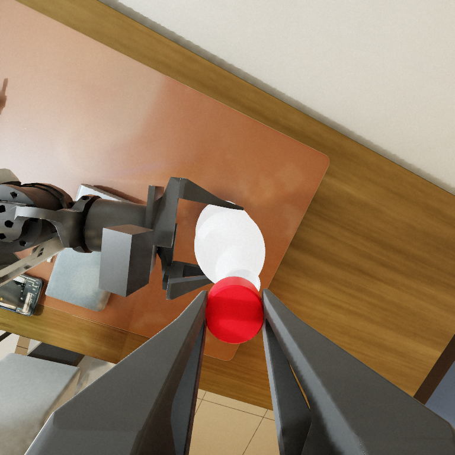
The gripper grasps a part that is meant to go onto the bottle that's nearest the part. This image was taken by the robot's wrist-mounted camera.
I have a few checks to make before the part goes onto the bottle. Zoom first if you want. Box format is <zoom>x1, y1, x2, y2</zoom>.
<zoom>170, 250, 280, 360</zoom>
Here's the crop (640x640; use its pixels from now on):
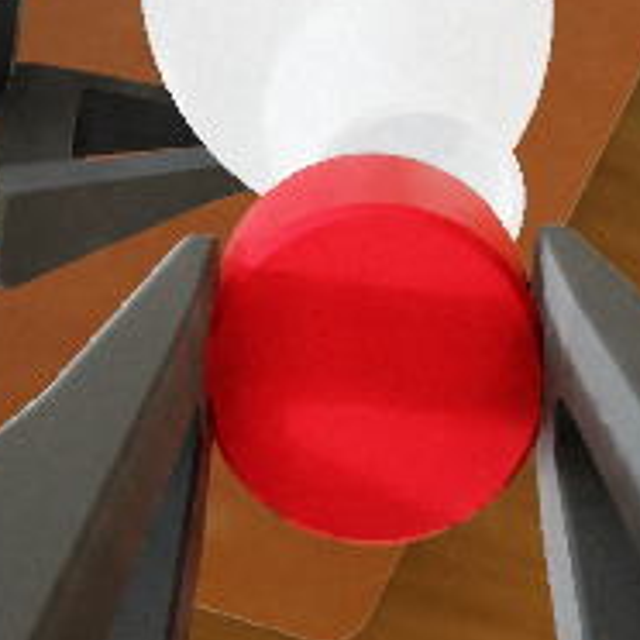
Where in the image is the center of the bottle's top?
(415, 205)
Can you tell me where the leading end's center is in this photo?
(371, 305)
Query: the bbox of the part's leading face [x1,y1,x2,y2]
[215, 151, 528, 458]
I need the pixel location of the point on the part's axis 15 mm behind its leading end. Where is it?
(375, 378)
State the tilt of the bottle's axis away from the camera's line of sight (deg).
27°
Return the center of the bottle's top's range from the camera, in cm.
13.6 cm
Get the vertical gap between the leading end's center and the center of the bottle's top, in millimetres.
13.9 mm
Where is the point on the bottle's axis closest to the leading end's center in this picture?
(435, 269)
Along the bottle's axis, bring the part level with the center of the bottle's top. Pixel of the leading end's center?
(357, 238)
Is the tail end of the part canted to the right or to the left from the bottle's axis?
left
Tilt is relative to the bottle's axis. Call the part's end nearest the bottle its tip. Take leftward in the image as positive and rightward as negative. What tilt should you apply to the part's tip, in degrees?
3°
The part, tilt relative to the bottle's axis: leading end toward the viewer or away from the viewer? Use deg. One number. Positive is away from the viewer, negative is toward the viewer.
+8
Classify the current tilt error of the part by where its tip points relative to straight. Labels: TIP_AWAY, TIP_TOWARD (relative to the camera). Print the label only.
TIP_AWAY
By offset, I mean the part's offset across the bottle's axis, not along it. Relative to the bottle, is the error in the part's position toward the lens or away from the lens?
Away from the lens
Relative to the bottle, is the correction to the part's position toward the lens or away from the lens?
Toward the lens
